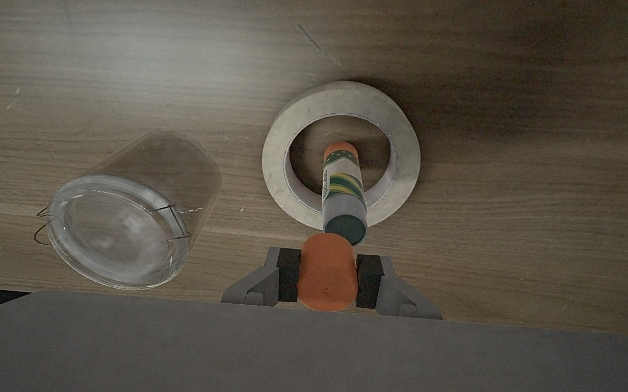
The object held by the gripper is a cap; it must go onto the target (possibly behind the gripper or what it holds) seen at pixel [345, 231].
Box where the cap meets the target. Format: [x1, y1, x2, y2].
[240, 140, 400, 300]
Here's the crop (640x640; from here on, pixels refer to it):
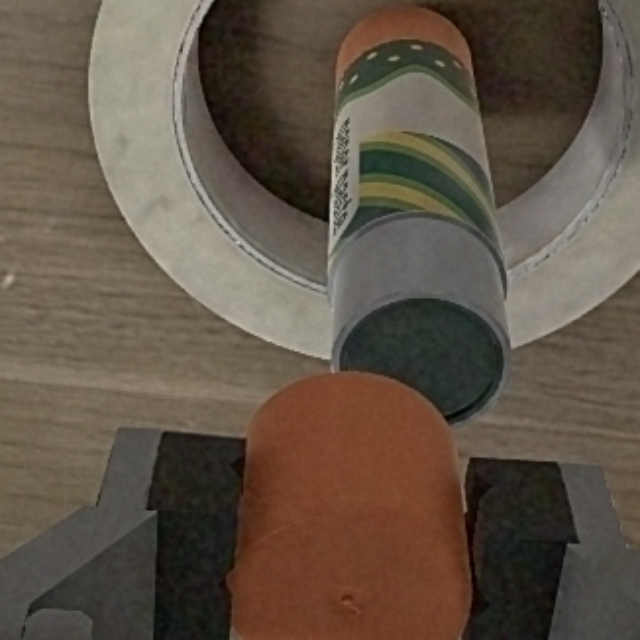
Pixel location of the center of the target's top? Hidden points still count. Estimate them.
(421, 366)
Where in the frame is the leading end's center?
(347, 462)
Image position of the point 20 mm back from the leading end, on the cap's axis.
(347, 576)
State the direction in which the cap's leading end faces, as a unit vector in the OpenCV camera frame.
[0.04, -0.46, 0.89]
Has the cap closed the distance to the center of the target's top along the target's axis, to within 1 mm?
No
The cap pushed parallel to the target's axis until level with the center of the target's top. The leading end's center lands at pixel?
(349, 363)
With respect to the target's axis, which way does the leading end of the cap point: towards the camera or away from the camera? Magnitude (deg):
Away, 4°
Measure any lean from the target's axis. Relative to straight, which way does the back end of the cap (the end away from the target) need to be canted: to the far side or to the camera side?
Far side
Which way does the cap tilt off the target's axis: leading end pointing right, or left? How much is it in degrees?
Left, 1°
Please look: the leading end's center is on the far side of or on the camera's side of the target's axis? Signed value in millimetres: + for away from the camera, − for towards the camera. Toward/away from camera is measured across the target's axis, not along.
-0.7
